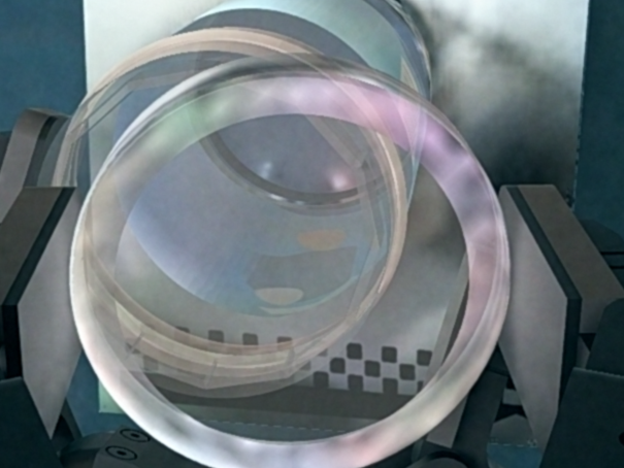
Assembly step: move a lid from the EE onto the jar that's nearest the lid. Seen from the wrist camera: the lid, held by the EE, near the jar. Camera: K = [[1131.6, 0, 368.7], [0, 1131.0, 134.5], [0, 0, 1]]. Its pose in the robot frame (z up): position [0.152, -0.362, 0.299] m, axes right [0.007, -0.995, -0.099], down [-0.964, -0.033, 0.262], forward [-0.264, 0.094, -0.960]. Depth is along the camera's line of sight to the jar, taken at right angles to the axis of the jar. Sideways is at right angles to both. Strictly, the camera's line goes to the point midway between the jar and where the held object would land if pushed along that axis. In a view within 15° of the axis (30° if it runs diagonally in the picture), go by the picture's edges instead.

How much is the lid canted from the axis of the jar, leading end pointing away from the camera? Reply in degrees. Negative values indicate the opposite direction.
+6
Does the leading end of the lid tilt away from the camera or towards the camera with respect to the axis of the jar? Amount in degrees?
Away, 6°
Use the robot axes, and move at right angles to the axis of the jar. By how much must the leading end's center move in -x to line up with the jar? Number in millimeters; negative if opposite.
+0.5
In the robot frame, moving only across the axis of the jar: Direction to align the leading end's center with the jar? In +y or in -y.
+y
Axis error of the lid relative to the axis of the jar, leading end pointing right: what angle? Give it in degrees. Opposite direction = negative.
-9
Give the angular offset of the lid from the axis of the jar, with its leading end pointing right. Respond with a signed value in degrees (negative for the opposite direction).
-9
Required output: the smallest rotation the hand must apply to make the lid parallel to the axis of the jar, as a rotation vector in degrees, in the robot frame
[-11, -1, 0]
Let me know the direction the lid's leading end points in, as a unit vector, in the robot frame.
[-0.01, 0.18, -0.98]
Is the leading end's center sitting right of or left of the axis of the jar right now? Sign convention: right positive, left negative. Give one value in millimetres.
+12.0
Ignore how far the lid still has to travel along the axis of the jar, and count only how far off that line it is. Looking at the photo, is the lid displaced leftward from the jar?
No
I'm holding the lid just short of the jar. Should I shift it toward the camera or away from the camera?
I should shift it away from the camera.
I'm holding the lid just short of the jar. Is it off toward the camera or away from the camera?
It's off toward the camera.
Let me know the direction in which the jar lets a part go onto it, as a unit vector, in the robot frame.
[0.00, 0.00, -1.00]
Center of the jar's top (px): [208, 230]
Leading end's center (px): [293, 255]
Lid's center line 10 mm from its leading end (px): [294, 284]
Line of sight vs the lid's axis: 21°
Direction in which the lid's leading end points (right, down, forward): [-0.09, -0.25, 0.96]
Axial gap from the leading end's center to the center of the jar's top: 9.7 mm
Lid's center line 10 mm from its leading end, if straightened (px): [280, 284]
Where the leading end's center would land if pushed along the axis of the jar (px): [304, 231]
